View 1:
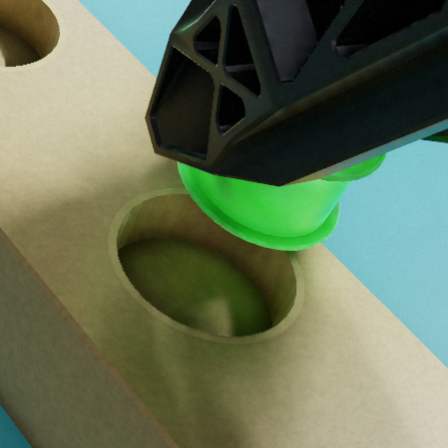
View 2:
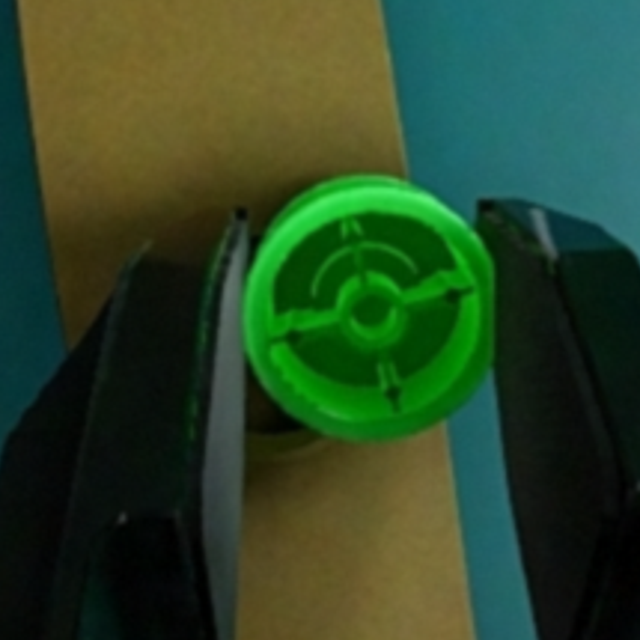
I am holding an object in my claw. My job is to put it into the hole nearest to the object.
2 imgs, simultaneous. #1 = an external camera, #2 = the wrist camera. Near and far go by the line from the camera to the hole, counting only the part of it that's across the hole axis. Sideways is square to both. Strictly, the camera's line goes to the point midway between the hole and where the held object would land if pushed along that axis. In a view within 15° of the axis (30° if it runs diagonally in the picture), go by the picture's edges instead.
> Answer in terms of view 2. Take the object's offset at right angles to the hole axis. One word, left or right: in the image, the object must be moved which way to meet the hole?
left
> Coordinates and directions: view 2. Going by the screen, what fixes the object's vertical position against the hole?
Bring it lower
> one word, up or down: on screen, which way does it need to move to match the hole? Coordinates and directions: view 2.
down
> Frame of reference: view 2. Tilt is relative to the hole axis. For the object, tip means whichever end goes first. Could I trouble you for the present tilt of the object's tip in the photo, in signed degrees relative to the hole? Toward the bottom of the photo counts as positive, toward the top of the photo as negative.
-5°
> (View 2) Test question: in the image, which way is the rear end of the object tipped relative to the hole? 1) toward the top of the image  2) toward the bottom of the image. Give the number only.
2
